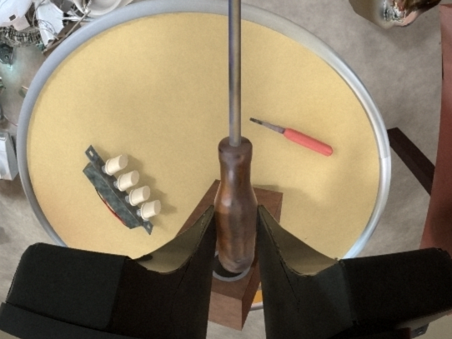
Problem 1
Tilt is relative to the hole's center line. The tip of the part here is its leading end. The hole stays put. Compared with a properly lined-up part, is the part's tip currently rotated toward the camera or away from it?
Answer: The tip is rotated 4° away from the camera.
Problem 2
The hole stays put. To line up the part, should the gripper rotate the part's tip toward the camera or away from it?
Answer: Rotate the tip 4° toward the camera.
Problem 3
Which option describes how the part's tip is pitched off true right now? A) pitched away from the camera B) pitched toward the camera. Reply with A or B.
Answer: A
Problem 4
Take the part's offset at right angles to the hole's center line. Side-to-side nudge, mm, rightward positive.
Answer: -4 mm
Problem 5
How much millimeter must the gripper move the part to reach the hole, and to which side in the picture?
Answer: 4 mm to the left
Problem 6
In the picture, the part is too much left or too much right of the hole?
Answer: Too much right
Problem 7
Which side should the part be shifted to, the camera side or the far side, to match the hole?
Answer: The far side, 2 mm.
